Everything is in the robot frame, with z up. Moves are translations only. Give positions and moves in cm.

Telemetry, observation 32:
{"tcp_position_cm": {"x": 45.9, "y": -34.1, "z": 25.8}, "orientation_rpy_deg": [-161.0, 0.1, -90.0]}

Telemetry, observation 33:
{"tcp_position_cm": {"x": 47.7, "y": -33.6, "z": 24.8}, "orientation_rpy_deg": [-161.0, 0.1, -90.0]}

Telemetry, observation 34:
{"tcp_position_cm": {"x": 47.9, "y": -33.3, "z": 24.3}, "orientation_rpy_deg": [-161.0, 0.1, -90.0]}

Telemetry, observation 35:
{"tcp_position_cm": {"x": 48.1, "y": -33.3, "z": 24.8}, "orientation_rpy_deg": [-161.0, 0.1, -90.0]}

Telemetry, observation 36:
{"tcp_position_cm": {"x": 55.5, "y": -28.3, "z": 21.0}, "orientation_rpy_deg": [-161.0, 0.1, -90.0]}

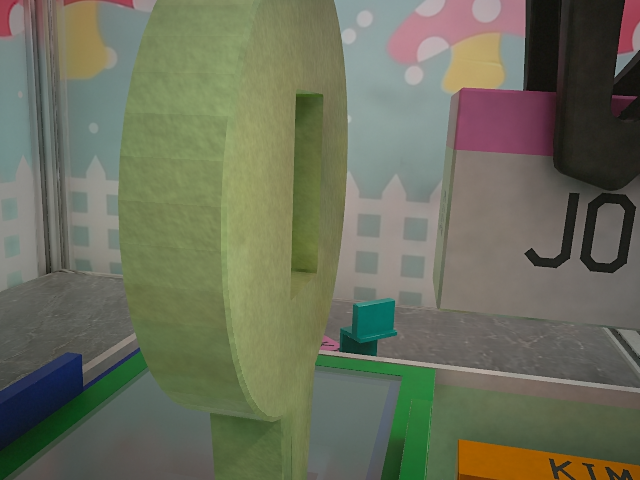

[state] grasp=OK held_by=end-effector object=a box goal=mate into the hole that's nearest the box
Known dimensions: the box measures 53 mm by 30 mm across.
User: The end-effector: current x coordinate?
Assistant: 55.5 cm

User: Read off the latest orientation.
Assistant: [-161.0, 0.1, -90.0]
